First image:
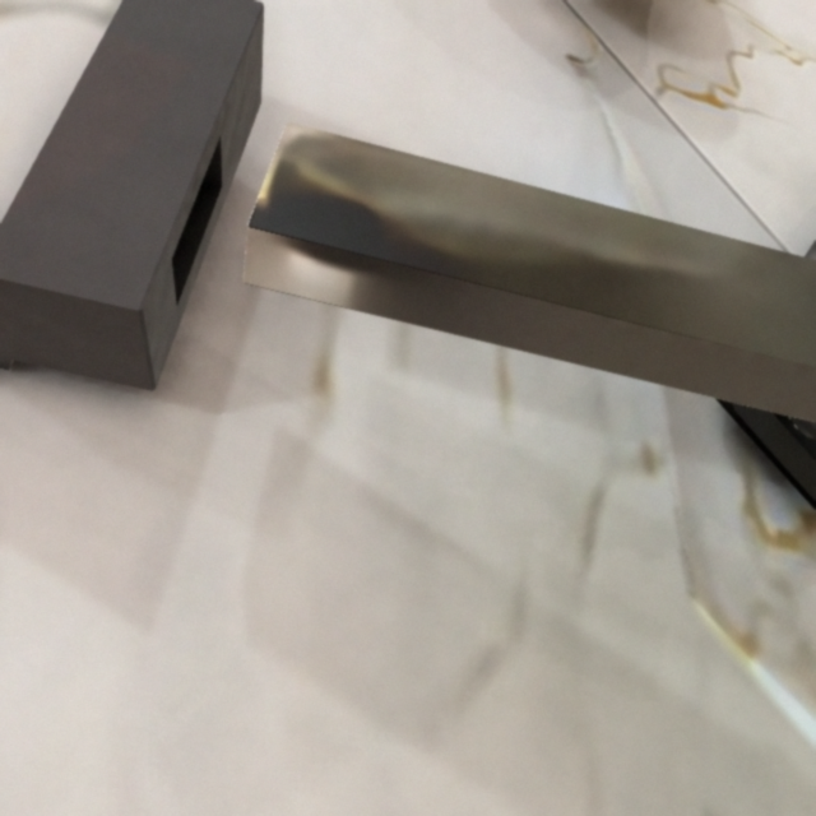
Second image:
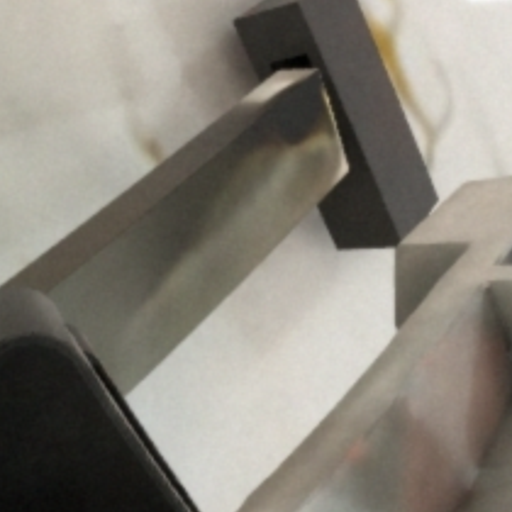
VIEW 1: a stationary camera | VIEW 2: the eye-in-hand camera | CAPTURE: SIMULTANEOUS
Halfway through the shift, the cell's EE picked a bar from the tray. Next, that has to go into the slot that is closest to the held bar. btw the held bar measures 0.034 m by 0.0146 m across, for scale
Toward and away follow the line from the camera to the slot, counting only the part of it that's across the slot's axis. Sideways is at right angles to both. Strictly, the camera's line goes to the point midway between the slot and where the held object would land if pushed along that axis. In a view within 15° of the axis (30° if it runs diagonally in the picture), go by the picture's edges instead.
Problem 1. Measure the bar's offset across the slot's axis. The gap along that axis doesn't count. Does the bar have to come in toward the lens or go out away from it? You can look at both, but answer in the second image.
out

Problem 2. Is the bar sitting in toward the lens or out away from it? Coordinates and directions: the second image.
in

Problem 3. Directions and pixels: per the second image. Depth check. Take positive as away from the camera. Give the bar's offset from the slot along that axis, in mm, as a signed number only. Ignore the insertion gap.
-11.4

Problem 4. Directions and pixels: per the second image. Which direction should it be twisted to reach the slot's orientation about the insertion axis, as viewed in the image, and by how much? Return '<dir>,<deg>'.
counterclockwise,9

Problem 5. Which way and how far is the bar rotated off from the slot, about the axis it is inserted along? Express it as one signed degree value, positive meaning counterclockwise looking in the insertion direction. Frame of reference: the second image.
-9°

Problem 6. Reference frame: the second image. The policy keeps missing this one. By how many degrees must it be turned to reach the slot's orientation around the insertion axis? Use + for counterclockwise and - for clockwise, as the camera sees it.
9°
